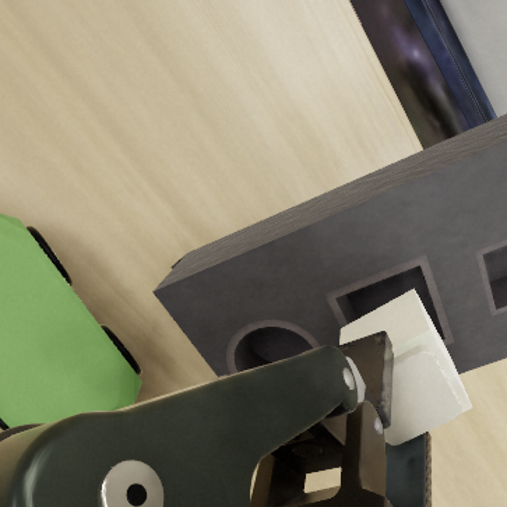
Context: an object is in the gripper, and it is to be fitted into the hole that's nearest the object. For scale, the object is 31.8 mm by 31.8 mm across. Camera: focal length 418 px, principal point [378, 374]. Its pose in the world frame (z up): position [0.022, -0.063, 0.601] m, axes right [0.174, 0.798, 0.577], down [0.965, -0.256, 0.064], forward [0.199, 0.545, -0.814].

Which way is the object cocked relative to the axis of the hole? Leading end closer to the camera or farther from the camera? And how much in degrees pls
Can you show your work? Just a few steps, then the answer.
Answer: Leading end at [396, 341]
30 mm back along its center line: [404, 380]
If it were straight, that would be at [405, 387]
The difference has a component of 7.2 px closer to the camera
At about 2.4 px/mm, that's 7.2 / 2.4 = 3.0 mm
Its tail end leans asin(3.0 / 30) = 6° that way, so its leading end points farther from the camera
=> 6° farther
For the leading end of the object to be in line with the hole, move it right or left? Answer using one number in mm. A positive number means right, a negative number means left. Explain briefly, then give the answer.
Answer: Leading end at [396, 341], hole at [392, 319]
Gap along the axis ≈ 17.7 mm
Pushed straight in, it lands at [392, 320]
Its miss has a component of 0.6 px left
Scale that way ≈ 2.35 px/mm
Offset = 0.6 / 2.35 = 0.3 mm
=> 0.3
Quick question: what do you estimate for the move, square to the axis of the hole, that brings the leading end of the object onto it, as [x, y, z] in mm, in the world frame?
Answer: [-0.4, 0.1, 0.3]
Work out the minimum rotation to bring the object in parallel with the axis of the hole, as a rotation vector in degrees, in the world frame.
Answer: [0, 5, 3]
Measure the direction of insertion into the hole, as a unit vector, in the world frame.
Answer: [-0.40, 0.54, -0.74]
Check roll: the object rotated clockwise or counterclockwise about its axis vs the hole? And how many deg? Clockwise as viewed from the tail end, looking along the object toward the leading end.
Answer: 8° counterclockwise
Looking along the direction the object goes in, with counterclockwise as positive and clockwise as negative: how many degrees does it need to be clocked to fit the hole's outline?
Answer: -8°
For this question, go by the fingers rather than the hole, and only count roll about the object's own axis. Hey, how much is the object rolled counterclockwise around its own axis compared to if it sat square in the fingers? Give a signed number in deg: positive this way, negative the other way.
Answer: 7
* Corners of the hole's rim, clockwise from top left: [335, 298], [420, 265], [445, 339], [368, 366]
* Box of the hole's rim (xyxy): [335, 265, 445, 366]
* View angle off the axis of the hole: 28°
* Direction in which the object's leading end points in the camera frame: [-0.05, -0.49, 0.87]
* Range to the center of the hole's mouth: 18.0 cm
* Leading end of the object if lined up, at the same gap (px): [396, 340]
